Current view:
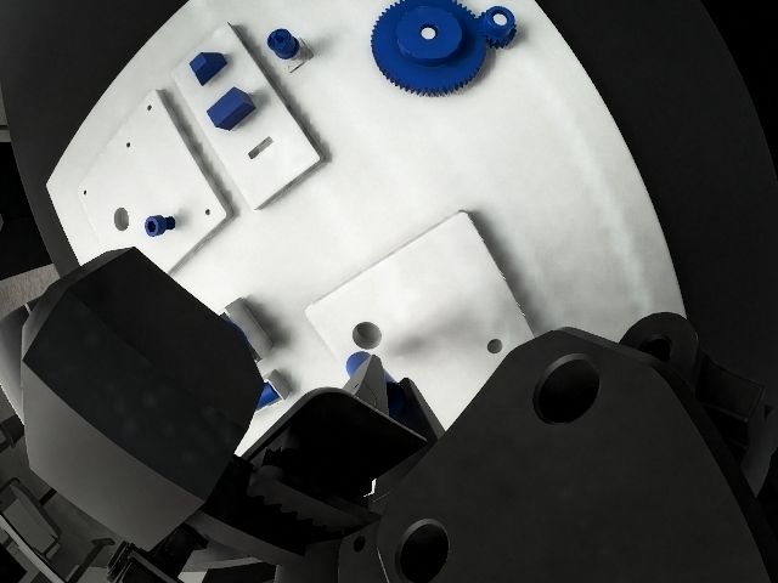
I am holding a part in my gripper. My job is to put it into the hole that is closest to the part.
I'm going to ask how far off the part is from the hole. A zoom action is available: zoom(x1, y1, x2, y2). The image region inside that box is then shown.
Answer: zoom(280, 260, 410, 390)
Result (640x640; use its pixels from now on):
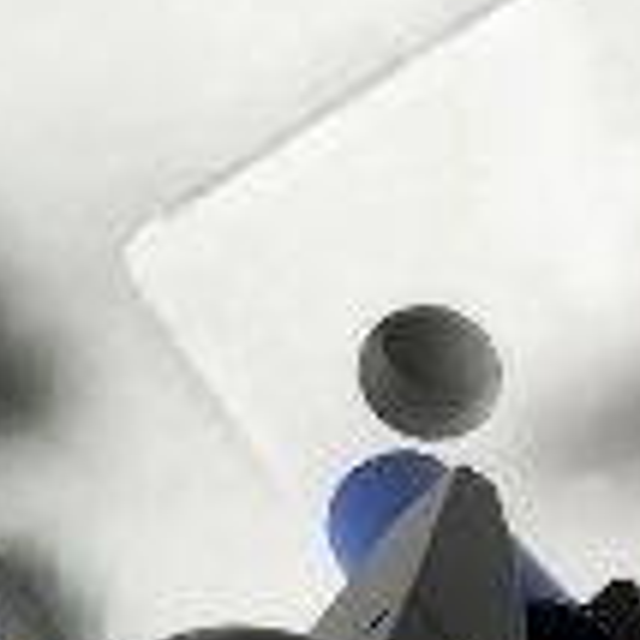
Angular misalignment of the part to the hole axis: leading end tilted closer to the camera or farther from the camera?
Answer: Farther
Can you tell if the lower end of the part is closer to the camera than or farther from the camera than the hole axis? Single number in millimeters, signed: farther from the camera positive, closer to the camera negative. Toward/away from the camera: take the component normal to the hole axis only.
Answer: 9
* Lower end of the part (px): (398, 521)
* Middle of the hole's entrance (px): (430, 374)
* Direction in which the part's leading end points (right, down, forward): [-0.29, -0.09, 0.95]
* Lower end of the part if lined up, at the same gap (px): (405, 443)
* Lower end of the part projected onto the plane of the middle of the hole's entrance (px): (423, 447)
